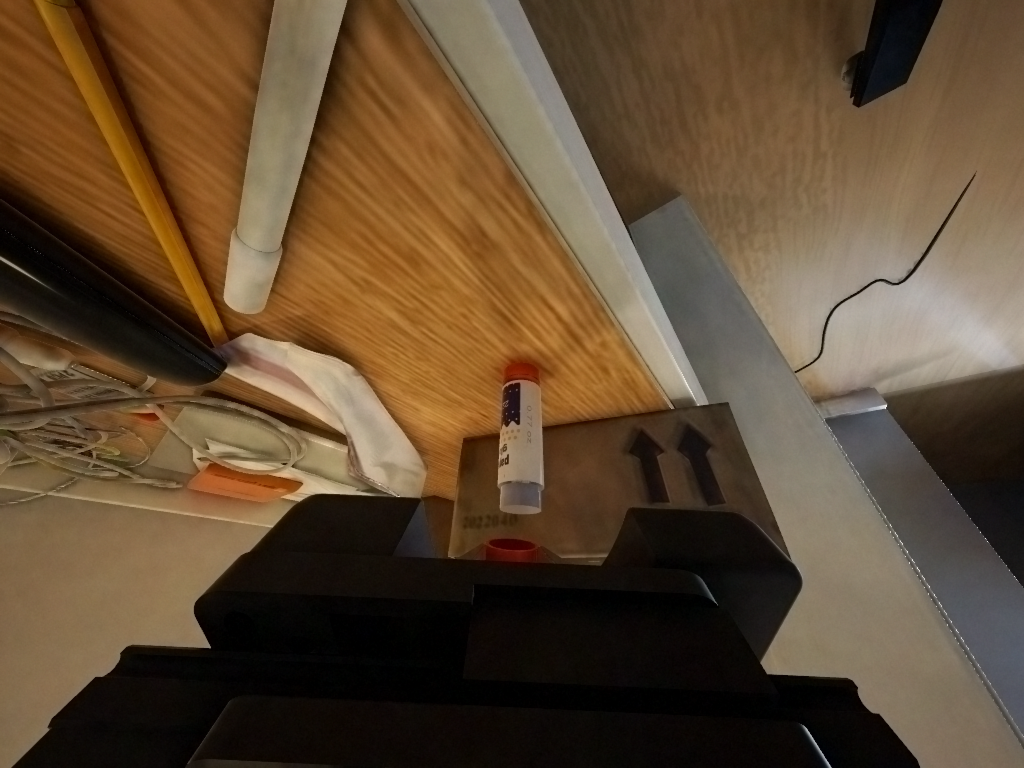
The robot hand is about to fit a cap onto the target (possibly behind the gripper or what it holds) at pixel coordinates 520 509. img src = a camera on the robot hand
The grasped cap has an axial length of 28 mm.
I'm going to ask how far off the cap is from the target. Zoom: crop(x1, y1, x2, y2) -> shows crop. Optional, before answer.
crop(460, 490, 560, 590)
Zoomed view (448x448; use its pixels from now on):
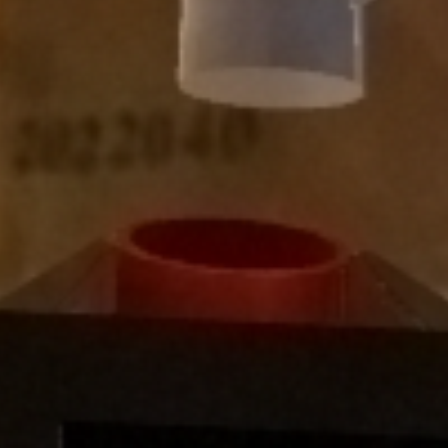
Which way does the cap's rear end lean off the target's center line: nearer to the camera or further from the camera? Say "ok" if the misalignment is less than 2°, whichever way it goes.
Further
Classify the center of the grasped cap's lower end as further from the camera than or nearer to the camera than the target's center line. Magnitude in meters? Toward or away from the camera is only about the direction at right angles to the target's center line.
Can't tell exactly from this view: somewhere between 0.0060 m nearer and 0.0050 m further. A closer look or another angle would help.
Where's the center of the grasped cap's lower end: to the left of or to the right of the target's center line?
Left
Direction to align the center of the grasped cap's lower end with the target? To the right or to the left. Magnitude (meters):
0.0036 m right
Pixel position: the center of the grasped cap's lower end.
(234, 242)
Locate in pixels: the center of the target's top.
(271, 89)
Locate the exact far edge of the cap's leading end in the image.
(237, 216)
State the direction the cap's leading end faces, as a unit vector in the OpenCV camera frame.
[0.06, -0.96, 0.28]
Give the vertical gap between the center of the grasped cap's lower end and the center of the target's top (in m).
0.0160
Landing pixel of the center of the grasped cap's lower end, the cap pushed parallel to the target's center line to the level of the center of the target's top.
(240, 88)
